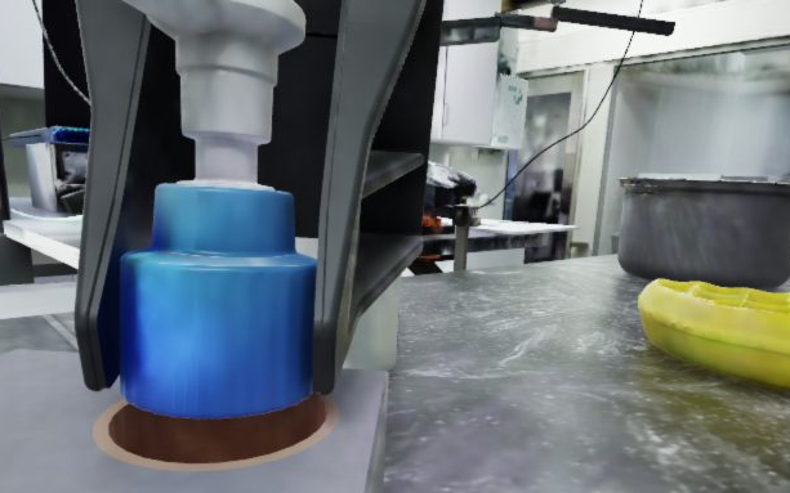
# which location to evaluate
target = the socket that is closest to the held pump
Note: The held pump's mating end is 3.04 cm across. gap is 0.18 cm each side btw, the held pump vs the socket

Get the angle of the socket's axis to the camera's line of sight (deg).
67°

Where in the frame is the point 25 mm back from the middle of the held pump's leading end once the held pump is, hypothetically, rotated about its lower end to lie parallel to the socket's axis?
(219, 232)

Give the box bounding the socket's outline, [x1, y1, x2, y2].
[108, 378, 326, 463]

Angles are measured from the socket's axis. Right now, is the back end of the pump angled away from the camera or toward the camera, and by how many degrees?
Away from the camera, 3 degrees

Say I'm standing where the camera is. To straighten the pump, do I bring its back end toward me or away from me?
Toward

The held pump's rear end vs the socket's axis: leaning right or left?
right

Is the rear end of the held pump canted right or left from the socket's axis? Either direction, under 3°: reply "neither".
neither

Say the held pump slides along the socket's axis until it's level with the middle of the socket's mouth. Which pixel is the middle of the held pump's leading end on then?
(224, 413)

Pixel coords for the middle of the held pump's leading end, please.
(223, 386)

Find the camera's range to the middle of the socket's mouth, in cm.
9.7 cm

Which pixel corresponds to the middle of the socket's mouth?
(223, 413)

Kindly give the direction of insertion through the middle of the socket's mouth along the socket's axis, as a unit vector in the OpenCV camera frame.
[-0.04, 0.97, 0.22]
